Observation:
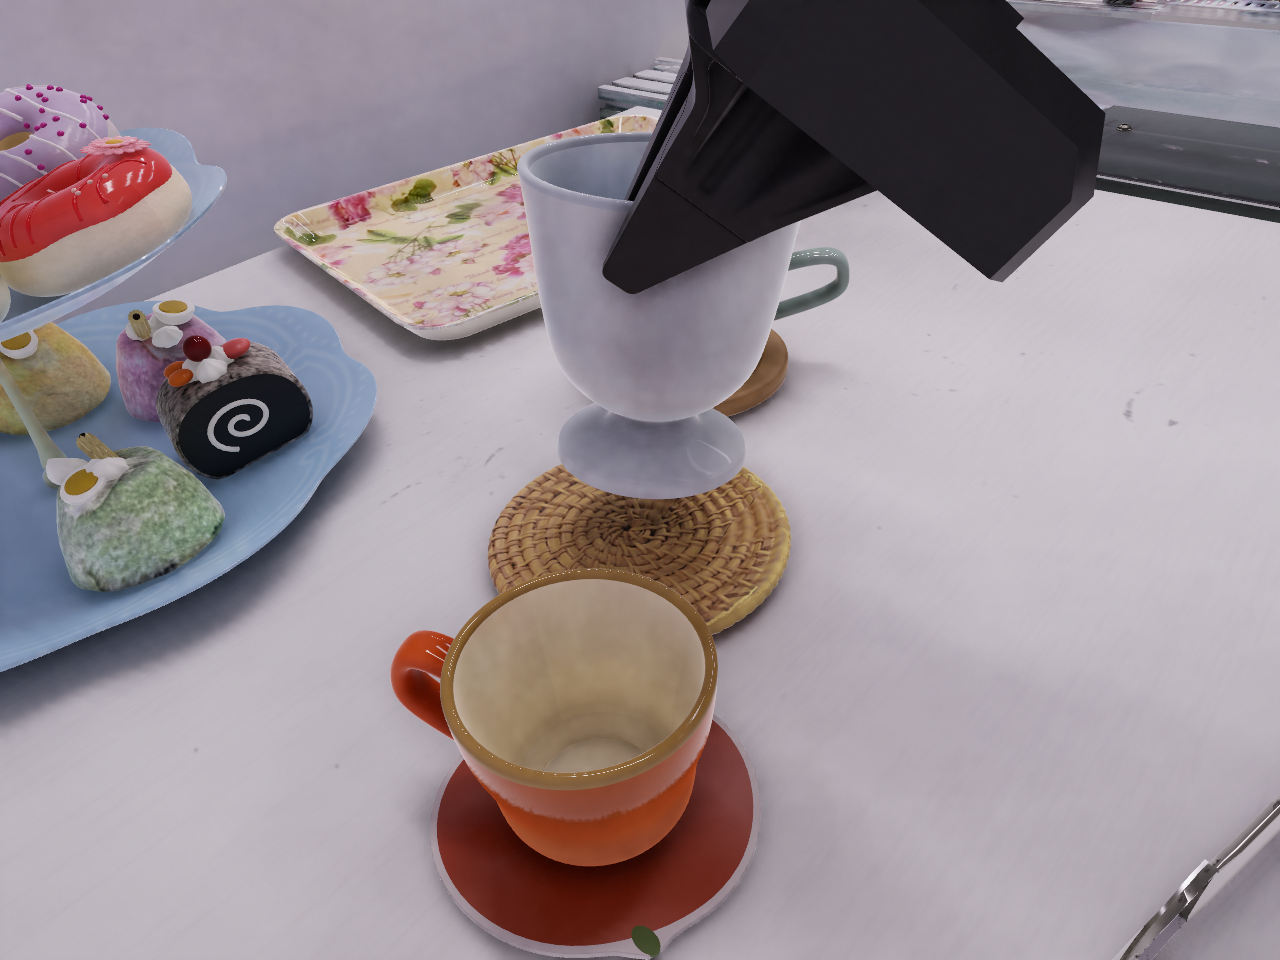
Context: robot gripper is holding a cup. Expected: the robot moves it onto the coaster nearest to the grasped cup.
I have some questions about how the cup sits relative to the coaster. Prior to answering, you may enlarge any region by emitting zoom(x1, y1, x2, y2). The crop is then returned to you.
zoom(340, 90, 970, 720)
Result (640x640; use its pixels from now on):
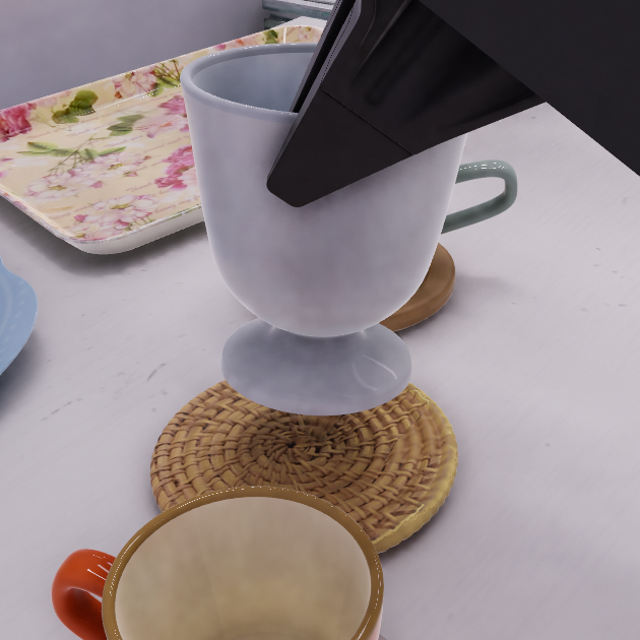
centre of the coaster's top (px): (303, 445)
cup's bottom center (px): (316, 362)
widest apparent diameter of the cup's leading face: 192 px
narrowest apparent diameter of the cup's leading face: 98 px
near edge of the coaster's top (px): (311, 558)
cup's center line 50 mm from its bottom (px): (322, 224)
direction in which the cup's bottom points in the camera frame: [-0.03, 0.84, 0.54]
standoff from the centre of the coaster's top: 31 mm
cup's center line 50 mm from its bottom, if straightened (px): (306, 230)
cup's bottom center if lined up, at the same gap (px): (296, 374)
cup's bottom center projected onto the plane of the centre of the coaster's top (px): (321, 433)
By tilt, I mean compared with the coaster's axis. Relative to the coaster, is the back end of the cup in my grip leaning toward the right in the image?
Yes
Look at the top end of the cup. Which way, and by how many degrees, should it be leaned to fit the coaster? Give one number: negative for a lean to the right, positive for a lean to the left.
+6°
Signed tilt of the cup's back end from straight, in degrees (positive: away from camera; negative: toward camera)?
+5°
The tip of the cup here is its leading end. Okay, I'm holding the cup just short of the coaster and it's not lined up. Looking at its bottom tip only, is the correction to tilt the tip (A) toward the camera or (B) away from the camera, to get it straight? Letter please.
B
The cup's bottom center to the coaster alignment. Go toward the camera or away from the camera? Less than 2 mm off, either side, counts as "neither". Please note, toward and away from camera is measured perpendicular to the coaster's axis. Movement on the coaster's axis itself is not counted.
toward
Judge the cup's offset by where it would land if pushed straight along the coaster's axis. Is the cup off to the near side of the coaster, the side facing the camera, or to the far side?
far
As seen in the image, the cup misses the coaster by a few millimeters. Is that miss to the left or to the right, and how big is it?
To the right, 7 mm
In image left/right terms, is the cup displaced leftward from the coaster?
No
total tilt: 8°
